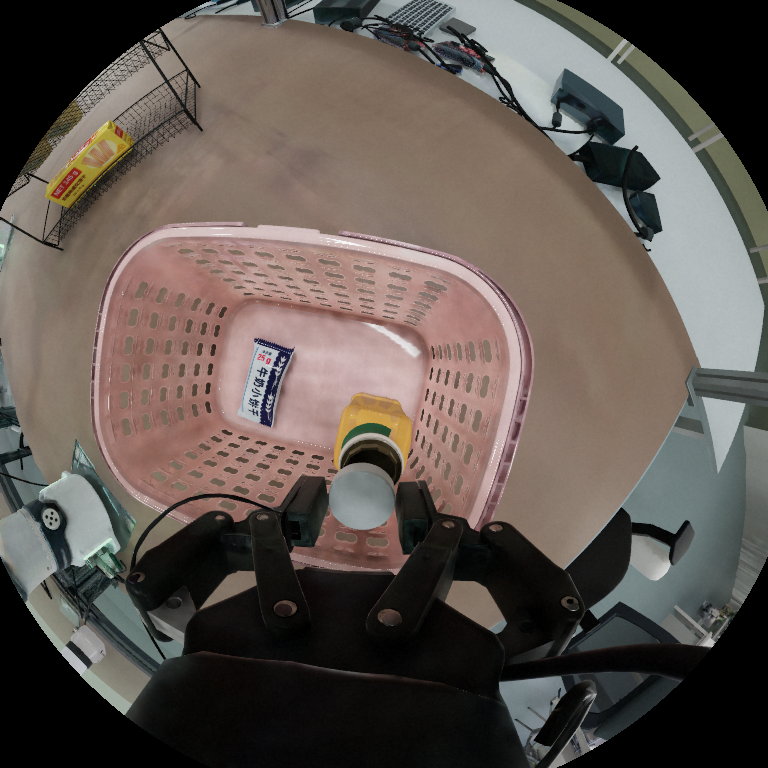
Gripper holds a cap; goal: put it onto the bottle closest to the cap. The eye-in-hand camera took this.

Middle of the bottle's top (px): (370,473)
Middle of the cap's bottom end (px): (362,492)
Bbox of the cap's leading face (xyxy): [330, 462, 395, 520]
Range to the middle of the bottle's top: 17.4 cm
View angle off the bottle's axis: 22.4°
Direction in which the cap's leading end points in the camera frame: [-0.02, -0.05, 1.00]
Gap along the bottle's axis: 3.2 mm
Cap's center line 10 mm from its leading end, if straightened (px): (361,500)
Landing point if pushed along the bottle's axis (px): (362,490)

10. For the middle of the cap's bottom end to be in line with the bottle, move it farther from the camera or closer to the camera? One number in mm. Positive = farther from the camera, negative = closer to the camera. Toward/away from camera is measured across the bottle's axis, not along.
-11.9

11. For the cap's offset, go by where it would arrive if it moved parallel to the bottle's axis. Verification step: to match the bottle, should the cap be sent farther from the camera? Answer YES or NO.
NO
